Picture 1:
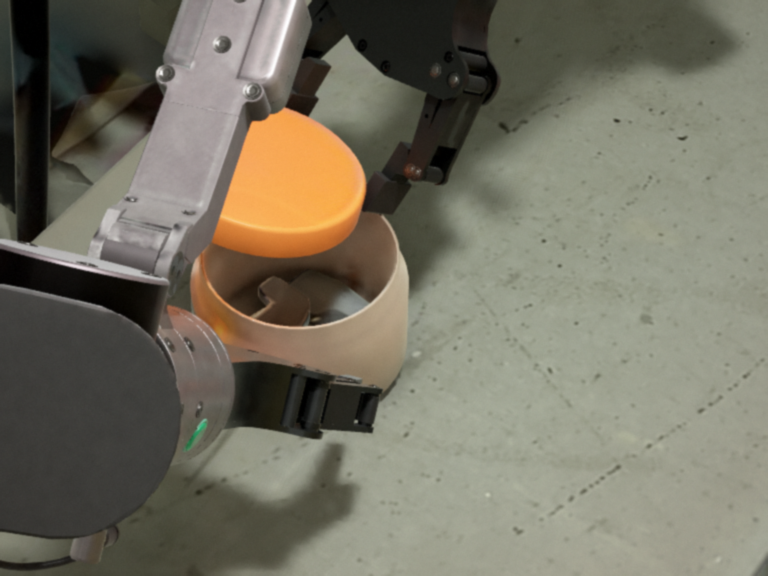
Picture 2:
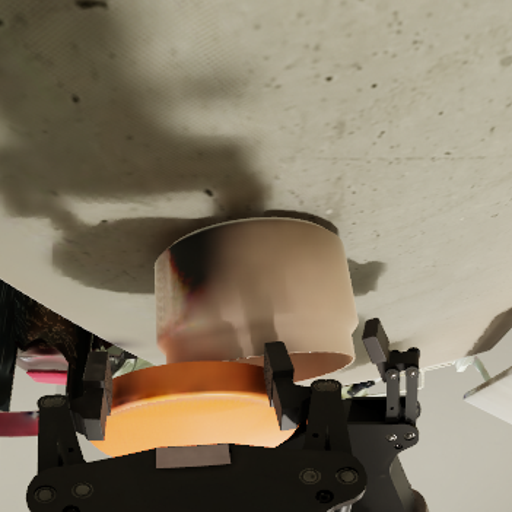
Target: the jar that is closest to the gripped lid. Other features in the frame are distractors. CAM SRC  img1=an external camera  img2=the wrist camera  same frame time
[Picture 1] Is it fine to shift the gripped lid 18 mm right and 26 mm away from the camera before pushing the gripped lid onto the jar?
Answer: No. That move goes the wrong way. Tilt the gripped lid's tail end 14° left and 9° towards the camera, pivoting on its leading end. Move the gripped lid 18 mm right and 26 mm towards the camera. Then slide it straight on.
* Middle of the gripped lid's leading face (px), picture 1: [254, 188]
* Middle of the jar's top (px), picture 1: [299, 254]
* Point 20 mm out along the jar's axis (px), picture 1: [298, 221]
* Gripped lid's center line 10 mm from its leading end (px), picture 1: [259, 169]
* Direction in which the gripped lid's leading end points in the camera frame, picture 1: [-0.25, 0.76, 0.60]
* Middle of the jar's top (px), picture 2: [261, 374]
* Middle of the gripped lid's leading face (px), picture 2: [192, 408]
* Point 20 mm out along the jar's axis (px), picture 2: [265, 417]
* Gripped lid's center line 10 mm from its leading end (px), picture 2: [193, 429]
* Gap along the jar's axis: 14 mm
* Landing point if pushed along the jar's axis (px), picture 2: [190, 379]
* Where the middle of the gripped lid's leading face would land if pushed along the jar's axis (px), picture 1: [255, 211]

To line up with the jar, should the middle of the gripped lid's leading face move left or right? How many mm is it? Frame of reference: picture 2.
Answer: Right, 31 mm
